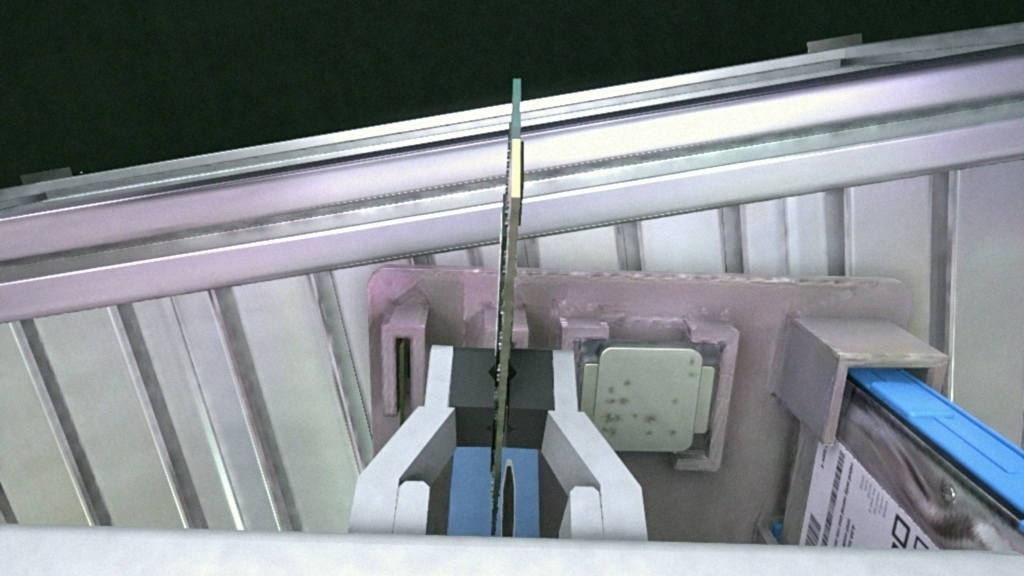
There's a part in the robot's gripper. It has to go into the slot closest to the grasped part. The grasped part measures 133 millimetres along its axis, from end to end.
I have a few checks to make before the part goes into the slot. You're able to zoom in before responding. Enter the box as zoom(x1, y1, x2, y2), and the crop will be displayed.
zoom(290, 96, 770, 576)
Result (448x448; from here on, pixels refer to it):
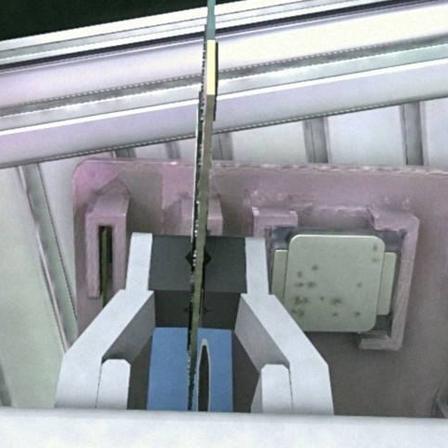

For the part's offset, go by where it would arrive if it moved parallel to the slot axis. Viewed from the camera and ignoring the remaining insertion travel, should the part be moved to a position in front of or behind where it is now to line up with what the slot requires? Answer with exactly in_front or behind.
behind

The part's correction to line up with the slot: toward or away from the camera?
Away

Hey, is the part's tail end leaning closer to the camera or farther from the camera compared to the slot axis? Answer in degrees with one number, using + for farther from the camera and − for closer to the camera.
-1

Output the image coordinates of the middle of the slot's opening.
[203, 384]

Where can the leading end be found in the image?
[190, 364]

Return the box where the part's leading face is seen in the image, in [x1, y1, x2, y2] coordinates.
[187, 322, 193, 410]

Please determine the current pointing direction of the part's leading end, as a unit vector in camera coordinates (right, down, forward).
[-0.05, 0.64, 0.76]

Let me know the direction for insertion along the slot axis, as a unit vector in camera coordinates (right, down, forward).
[-0.04, 0.66, 0.75]

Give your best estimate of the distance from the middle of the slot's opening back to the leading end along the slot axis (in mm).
27

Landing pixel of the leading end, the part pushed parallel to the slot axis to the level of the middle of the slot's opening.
[189, 395]

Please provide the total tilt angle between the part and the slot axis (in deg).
1
